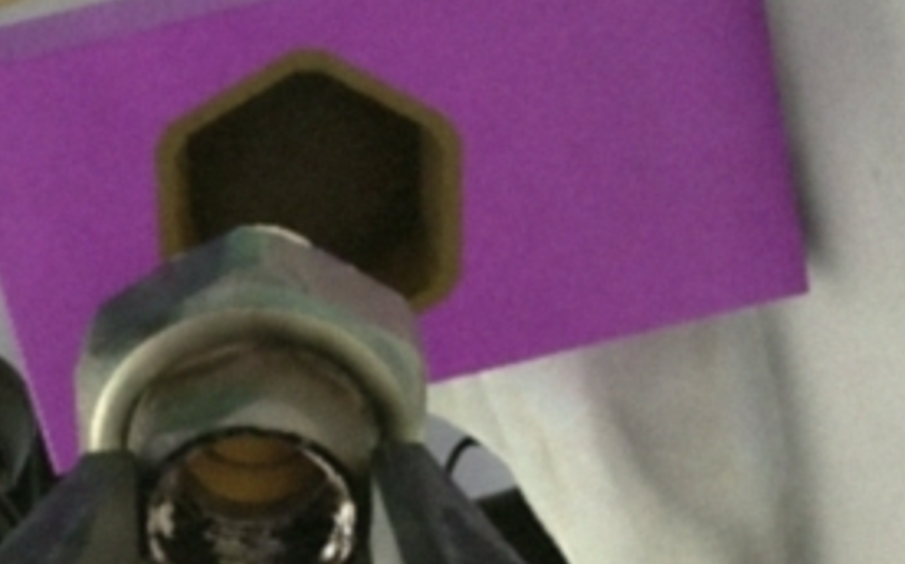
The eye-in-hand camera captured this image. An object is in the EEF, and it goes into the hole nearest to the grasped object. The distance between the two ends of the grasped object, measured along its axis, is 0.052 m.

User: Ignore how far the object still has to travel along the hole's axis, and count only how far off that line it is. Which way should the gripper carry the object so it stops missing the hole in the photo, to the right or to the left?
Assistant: It should carry it to the right.
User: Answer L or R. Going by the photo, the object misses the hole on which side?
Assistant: L
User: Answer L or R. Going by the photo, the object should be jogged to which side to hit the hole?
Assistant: R
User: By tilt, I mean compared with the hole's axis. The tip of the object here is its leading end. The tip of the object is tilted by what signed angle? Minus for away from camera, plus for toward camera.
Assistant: +7.5°
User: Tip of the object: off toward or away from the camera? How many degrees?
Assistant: Toward, 7.5°
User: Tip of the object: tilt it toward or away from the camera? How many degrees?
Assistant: Away, 7.5°
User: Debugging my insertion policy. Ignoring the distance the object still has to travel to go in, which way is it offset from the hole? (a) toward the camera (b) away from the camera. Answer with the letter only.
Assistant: b
